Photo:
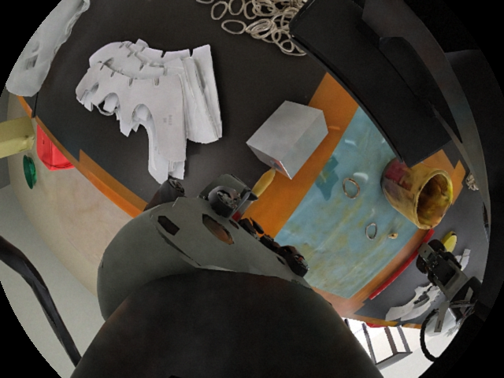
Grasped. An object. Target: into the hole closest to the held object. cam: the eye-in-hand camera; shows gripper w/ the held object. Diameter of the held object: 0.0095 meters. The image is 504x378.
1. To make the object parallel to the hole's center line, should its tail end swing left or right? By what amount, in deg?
Left, 1°

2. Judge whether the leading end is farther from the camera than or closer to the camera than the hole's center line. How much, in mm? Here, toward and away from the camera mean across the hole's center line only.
Unclear from this view: probably between 2.0 mm farther and 18.0 mm farther. A closer look or another angle would help.

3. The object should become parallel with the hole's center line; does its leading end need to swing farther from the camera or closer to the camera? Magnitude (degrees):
Closer, 4°

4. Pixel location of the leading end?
[275, 167]

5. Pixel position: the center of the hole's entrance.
[276, 165]

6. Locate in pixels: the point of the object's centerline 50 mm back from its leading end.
[238, 213]

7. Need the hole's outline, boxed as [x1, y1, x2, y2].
[270, 160, 282, 171]

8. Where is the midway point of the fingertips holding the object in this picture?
[232, 219]

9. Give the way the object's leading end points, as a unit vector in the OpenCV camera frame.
[0.63, -0.77, 0.10]

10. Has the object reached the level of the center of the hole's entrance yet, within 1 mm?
Yes

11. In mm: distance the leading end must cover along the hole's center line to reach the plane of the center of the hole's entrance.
0.1 mm

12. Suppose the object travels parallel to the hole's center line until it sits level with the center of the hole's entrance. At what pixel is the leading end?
[275, 167]

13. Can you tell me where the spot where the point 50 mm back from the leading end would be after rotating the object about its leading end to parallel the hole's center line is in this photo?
[238, 212]
